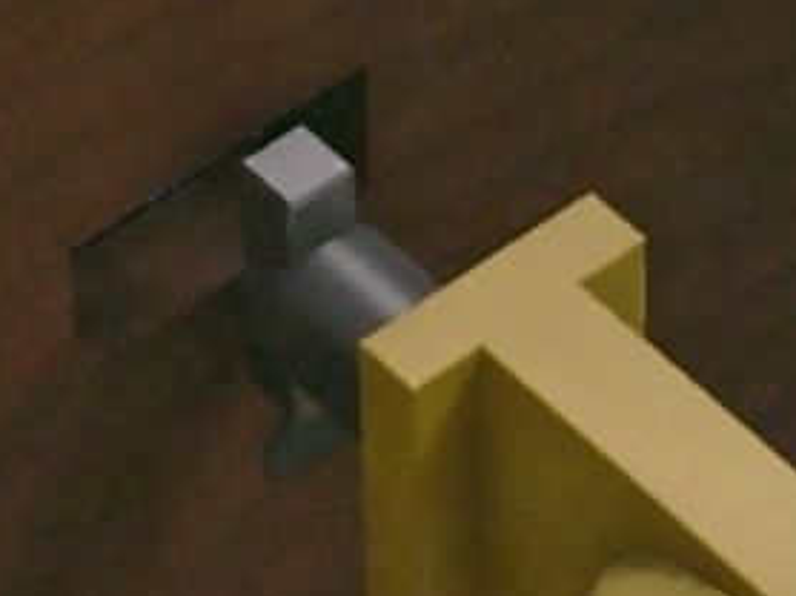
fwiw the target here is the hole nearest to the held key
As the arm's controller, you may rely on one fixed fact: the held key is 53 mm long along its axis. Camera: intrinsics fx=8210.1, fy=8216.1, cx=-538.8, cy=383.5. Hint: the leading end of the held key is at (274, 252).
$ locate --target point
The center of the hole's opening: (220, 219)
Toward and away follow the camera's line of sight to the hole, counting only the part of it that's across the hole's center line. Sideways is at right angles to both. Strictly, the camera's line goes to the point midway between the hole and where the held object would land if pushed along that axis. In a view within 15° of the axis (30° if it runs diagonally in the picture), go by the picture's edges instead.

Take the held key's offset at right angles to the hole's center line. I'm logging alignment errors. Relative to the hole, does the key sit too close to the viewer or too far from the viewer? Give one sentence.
It sits too far from the viewer.

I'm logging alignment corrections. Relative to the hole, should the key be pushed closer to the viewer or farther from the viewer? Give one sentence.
It should be pushed closer to the viewer.

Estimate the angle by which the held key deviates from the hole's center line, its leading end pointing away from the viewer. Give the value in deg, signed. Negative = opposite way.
+1
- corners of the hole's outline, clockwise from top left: (69, 251), (364, 66), (366, 188), (76, 372)
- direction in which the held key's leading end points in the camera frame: [-0.58, -0.58, 0.57]
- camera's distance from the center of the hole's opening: 39.2 cm
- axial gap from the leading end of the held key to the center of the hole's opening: 1.8 mm
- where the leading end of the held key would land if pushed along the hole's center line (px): (250, 230)
